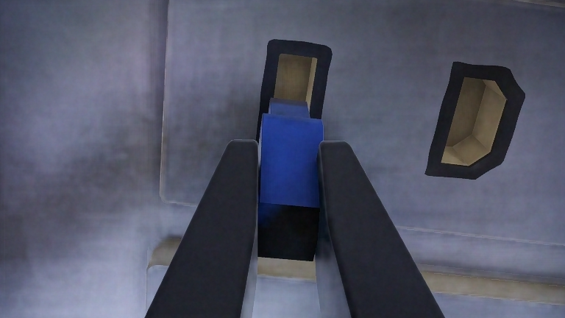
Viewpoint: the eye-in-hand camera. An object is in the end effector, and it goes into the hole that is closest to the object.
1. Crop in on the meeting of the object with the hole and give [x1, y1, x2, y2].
[160, 10, 450, 300]
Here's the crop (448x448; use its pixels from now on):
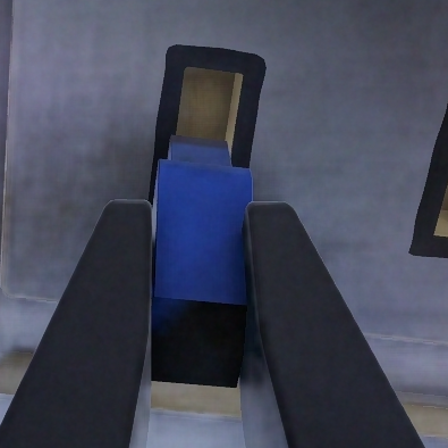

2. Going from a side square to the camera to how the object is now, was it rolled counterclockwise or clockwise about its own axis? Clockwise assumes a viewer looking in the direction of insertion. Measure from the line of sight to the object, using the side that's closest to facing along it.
clockwise

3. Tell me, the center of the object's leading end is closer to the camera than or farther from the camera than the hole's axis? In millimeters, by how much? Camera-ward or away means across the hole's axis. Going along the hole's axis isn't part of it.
farther, 5.1 mm

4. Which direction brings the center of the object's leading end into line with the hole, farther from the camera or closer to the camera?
closer

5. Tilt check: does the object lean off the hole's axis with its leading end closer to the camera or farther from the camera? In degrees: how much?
closer, 8°

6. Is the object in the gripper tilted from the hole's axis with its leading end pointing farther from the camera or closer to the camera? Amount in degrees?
closer, 8°

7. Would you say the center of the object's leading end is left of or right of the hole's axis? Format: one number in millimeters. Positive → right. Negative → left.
-2.4

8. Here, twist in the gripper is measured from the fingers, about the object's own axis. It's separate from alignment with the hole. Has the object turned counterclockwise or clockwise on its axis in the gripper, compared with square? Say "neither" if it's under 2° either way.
clockwise

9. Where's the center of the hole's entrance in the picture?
x=203, y=145

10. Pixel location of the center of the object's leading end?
x=188, y=208

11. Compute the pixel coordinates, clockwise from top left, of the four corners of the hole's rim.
x=184, y=65, x=245, y=73, x=221, y=219, x=164, y=213

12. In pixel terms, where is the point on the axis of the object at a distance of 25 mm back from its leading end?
x=197, y=339

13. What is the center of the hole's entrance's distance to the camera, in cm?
10.2 cm

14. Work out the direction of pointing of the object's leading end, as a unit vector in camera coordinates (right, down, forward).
[-0.03, -0.51, 0.86]

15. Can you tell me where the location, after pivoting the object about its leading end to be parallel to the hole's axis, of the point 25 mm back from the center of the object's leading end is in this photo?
x=193, y=308

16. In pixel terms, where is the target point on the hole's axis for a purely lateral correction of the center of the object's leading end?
x=205, y=166

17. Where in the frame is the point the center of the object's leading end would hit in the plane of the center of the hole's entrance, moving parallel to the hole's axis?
x=187, y=184

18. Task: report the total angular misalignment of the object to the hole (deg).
8°
